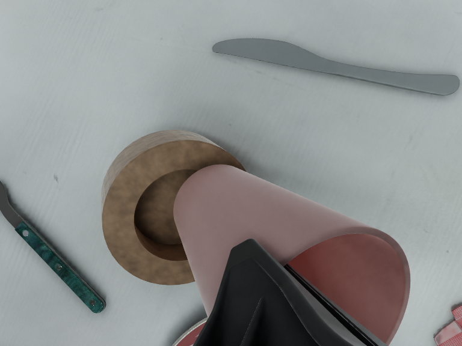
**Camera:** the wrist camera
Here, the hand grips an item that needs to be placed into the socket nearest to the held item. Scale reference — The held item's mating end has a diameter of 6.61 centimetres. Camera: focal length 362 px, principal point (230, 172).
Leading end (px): (215, 205)
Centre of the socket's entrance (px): (184, 216)
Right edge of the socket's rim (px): (230, 210)
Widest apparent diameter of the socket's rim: 100 px
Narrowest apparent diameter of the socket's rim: 88 px
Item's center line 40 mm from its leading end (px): (238, 230)
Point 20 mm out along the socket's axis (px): (191, 228)
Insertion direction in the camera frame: [-0.34, -0.27, 0.90]
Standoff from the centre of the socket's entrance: 0.42 cm
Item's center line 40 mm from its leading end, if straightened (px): (235, 228)
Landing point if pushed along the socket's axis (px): (213, 202)
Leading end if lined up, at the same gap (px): (185, 218)
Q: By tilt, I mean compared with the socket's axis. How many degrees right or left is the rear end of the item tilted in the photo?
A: 3° right.
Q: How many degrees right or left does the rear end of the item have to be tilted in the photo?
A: 3° left.
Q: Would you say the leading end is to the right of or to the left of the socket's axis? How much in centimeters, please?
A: Right, 2.11 cm
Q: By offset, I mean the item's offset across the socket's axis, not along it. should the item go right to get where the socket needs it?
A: no
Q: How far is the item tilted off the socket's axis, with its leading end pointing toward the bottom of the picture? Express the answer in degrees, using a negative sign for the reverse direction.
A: -2
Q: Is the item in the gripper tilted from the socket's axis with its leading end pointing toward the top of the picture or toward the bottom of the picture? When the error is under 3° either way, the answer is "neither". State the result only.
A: neither
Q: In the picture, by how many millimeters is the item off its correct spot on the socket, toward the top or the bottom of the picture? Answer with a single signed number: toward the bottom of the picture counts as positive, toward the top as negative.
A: -7.4 mm
